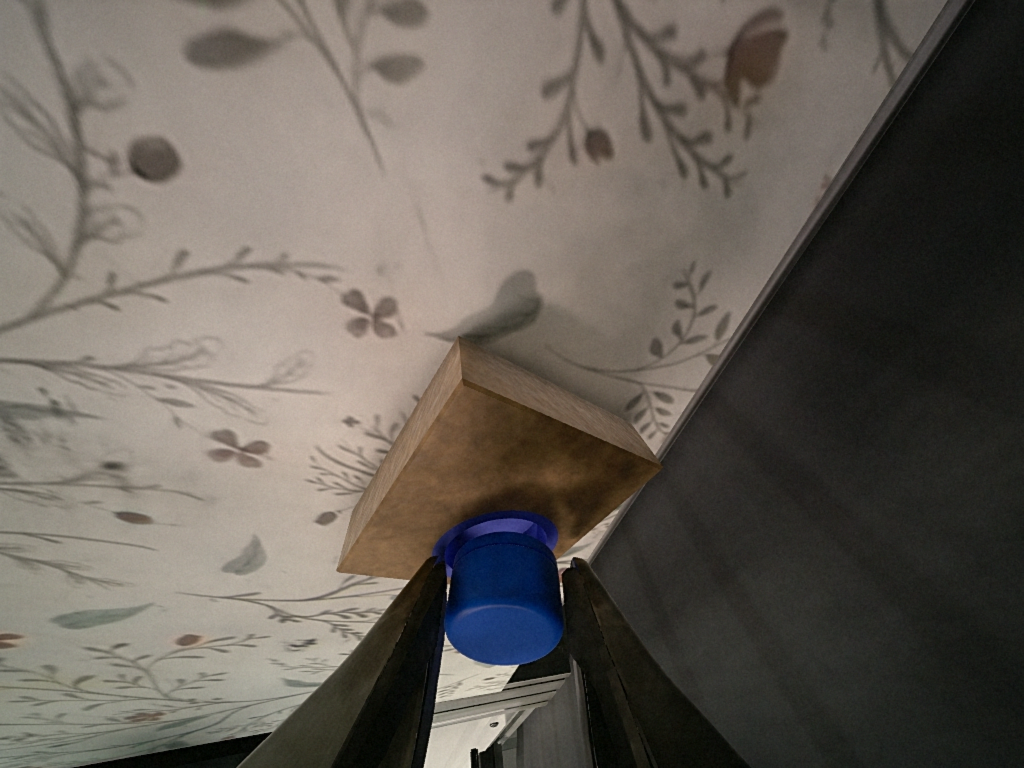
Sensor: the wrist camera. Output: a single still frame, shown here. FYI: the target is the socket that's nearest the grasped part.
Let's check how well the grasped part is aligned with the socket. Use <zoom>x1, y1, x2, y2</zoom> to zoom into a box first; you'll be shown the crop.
<zoom>390, 440, 610, 660</zoom>
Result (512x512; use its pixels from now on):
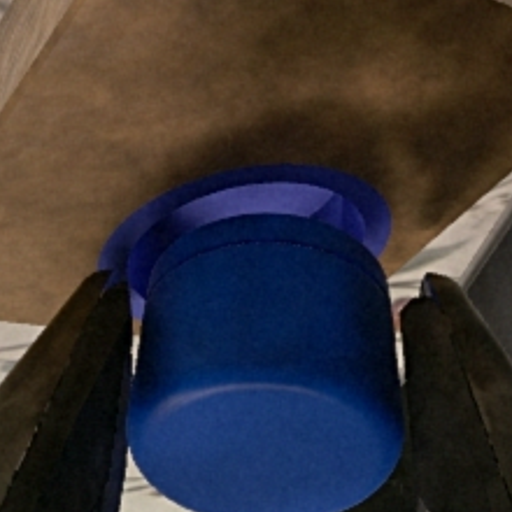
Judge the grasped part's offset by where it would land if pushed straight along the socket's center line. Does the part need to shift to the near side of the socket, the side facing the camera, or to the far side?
far
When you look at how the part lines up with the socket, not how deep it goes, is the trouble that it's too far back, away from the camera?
No
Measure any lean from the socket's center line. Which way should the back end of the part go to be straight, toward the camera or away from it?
Away from the camera, by 11°.
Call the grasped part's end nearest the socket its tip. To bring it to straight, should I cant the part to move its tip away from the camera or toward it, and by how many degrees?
Tip toward the camera, 11°
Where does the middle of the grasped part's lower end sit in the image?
[268, 297]
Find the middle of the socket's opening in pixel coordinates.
[249, 255]
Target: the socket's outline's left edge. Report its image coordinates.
[128, 280]
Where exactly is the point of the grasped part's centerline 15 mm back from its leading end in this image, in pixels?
[265, 431]
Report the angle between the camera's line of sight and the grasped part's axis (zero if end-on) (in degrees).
55 degrees
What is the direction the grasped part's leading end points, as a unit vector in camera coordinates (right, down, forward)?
[0.00, -0.41, 0.91]
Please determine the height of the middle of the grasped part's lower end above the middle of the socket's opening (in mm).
6.4 mm
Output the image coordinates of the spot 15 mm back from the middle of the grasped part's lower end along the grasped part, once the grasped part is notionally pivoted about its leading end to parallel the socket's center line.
[290, 440]
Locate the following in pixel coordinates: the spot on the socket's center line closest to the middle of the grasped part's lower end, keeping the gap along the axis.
[256, 305]
